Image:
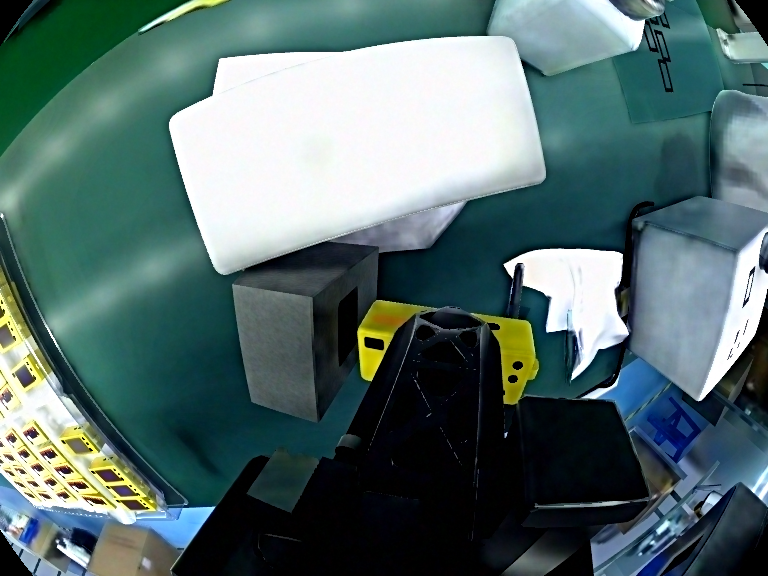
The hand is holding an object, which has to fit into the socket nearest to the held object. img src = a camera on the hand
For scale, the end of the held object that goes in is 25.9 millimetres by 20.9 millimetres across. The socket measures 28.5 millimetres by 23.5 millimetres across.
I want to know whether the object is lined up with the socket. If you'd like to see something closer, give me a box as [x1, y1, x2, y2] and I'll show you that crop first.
[250, 120, 610, 480]
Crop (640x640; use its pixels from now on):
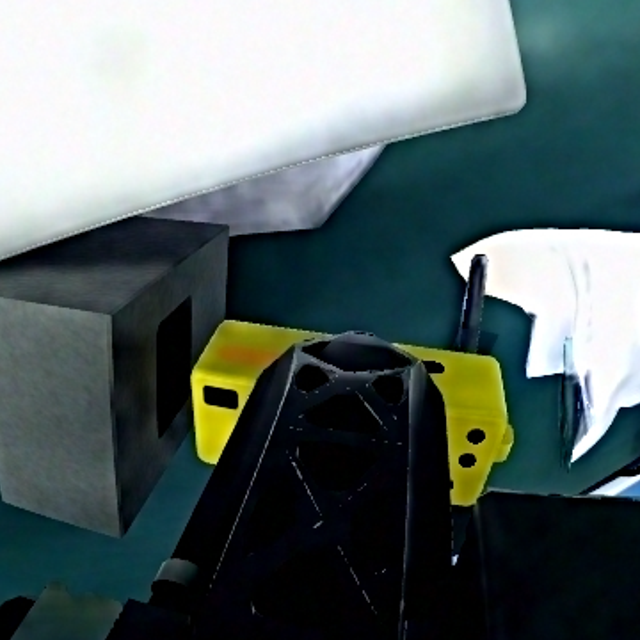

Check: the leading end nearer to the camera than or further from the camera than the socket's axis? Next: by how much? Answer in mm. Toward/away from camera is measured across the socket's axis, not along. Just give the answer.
Nearer, 6.7 mm

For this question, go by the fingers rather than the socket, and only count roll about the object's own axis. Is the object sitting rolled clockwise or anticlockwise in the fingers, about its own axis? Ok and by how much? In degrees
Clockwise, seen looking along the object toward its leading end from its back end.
Anticlockwise, 7°

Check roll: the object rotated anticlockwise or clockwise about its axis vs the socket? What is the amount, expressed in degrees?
Anticlockwise, 11°

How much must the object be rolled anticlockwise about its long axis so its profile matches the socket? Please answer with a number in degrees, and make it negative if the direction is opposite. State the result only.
-11

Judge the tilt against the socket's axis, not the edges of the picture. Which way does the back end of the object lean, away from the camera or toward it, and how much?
Toward the camera, 2 degrees.

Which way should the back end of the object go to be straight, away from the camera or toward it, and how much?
Away from the camera, 2 degrees.

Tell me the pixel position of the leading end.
(207, 390)

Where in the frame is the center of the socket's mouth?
(175, 365)

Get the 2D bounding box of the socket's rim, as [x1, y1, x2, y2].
[156, 292, 192, 442]

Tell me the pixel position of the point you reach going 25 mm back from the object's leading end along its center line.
(322, 409)

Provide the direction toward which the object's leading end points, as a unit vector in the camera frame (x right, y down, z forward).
[-0.96, -0.13, 0.25]

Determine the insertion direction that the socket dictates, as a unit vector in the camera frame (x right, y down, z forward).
[-0.97, -0.13, 0.21]

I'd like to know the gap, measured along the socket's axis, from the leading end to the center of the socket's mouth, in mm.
10.3 mm

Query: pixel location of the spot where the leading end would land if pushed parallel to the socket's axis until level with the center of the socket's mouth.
(163, 382)

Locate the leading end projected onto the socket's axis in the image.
(217, 372)
